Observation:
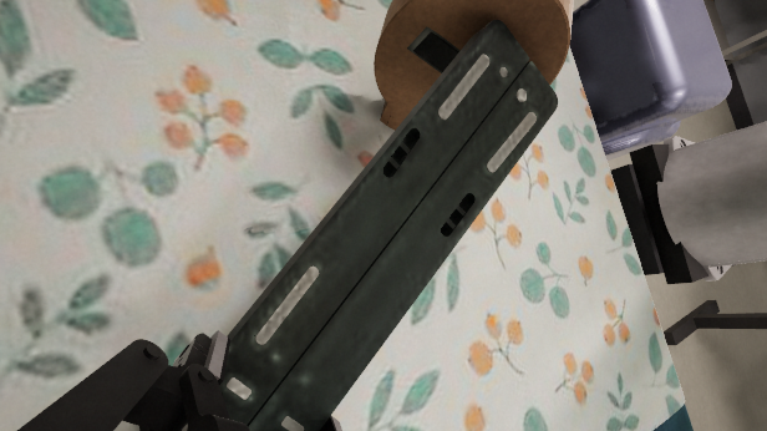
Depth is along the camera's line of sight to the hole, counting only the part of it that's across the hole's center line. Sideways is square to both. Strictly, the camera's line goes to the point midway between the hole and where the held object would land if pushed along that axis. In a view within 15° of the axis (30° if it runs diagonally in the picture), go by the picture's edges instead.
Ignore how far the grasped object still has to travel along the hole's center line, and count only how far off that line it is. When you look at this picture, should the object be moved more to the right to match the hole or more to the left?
left
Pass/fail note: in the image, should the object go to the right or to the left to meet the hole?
To the left
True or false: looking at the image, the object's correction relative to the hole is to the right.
False
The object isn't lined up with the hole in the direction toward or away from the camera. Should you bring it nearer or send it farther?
Farther
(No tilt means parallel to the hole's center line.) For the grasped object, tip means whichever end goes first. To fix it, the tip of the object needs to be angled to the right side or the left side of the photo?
It needs to be angled to the left side.
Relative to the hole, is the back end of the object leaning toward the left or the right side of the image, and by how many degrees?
Toward the left side, 23 degrees
